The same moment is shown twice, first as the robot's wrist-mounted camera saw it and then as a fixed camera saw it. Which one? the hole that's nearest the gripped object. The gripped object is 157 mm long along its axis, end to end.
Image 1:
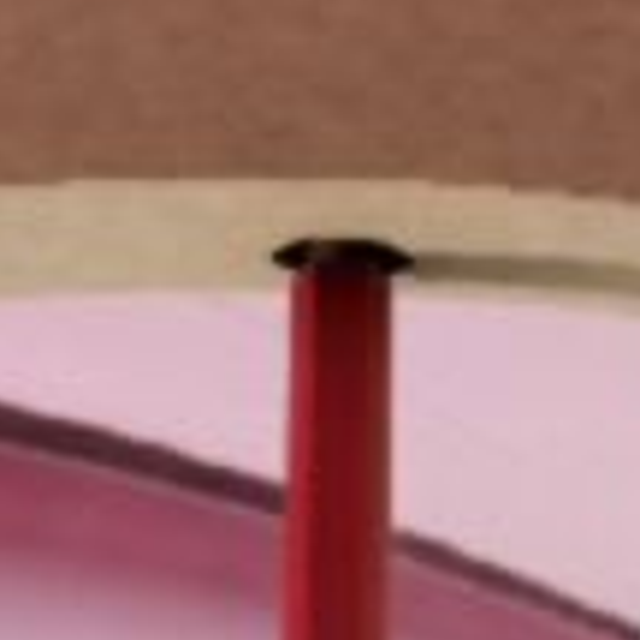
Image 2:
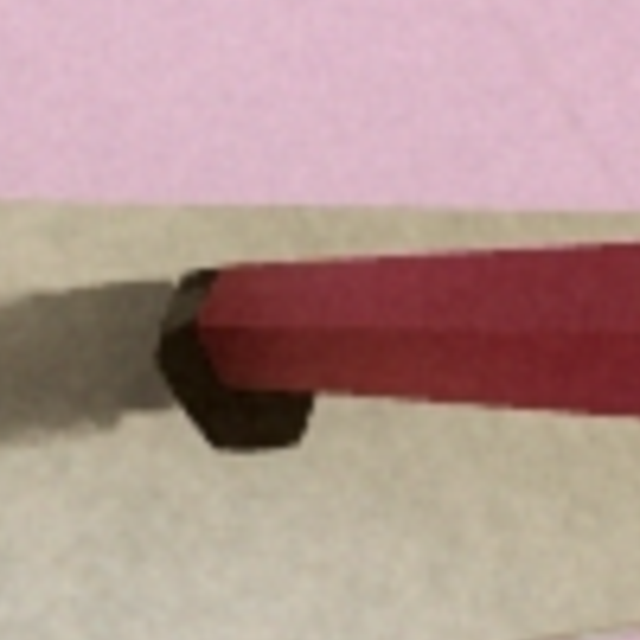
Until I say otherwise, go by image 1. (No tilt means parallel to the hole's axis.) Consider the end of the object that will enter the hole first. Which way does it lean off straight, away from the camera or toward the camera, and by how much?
Away from the camera, 17.8°
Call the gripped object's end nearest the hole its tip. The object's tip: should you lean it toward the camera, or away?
toward
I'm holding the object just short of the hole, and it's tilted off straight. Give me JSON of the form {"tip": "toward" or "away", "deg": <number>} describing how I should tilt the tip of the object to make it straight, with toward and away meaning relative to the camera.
{"tip": "toward", "deg": 17.8}
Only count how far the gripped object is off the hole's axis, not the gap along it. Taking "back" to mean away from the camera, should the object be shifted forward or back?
forward
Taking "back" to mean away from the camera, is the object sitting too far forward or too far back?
too far back
